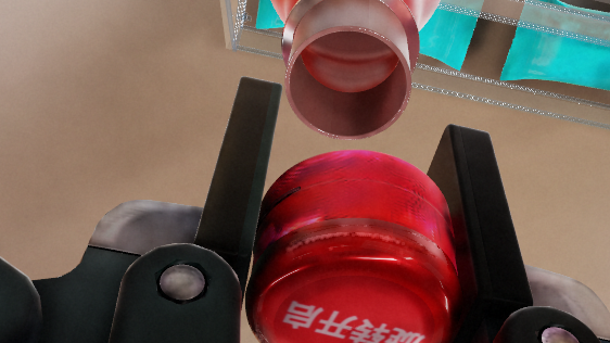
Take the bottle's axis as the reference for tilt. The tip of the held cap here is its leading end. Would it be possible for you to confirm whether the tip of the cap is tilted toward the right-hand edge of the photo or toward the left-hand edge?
It is tilted toward the left-hand edge.
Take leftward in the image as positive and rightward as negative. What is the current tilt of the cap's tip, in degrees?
2°
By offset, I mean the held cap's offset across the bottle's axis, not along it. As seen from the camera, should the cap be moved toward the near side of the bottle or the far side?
near
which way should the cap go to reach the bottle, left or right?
left
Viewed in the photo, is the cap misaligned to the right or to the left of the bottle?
Right
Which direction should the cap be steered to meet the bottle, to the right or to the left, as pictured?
It should be steered to the left.
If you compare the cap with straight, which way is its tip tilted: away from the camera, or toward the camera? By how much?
Toward the camera, 5 degrees
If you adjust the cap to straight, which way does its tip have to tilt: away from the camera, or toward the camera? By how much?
Away from the camera, 5 degrees
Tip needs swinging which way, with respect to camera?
Away from the camera.
